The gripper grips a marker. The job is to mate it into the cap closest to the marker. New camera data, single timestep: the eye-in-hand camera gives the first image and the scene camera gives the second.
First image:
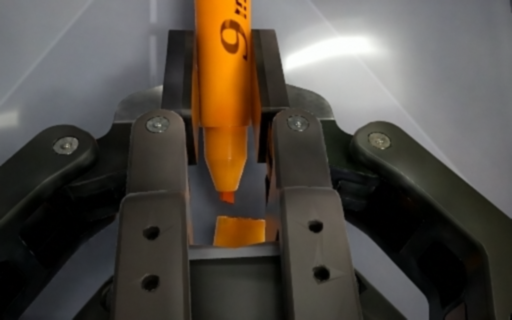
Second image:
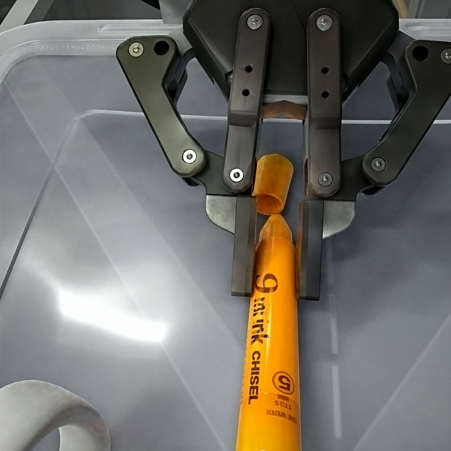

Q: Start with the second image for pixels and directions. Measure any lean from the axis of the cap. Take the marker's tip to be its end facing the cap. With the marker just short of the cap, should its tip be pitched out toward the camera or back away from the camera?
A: Out toward the camera
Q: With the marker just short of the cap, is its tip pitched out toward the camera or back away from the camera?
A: Back away from the camera
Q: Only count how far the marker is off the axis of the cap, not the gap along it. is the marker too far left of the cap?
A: no
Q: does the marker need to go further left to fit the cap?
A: yes
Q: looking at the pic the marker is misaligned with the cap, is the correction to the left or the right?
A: to the left
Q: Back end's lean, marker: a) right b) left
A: a
